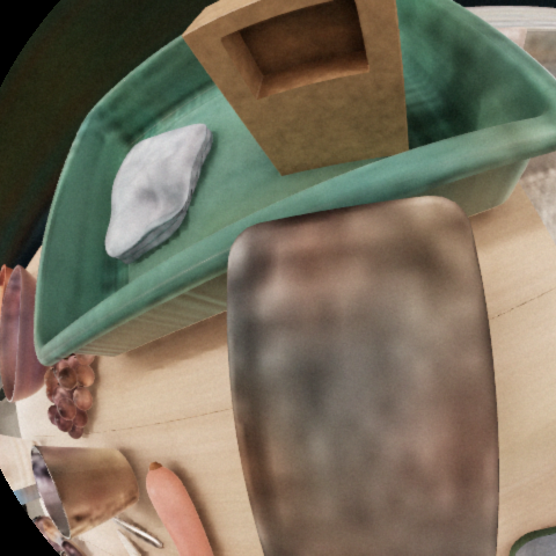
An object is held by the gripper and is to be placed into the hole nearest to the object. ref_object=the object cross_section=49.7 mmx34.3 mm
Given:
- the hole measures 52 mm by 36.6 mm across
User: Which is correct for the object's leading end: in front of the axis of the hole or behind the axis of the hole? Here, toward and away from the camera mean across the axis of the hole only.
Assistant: behind
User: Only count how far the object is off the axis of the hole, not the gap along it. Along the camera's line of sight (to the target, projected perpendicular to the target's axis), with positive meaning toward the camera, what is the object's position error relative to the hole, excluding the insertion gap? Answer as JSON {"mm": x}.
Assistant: {"mm": -5}
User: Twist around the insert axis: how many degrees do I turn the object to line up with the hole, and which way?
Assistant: 1.7°, counterclockwise
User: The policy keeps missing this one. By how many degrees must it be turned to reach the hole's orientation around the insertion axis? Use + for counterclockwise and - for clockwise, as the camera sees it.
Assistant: 1.7°
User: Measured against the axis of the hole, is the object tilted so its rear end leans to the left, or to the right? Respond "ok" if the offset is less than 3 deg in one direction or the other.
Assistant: ok
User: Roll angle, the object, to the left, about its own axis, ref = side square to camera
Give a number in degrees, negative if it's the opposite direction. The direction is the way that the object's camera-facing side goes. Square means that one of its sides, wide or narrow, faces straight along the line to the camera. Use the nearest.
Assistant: 7.9
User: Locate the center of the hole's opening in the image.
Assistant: (297, 51)
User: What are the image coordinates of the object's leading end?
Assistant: (352, 236)
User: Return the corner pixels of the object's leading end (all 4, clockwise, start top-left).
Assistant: (239, 222), (448, 188), (433, 248), (294, 267)
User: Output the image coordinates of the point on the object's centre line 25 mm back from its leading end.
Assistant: (362, 338)
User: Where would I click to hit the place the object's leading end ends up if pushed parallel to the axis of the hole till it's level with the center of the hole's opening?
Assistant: (342, 61)
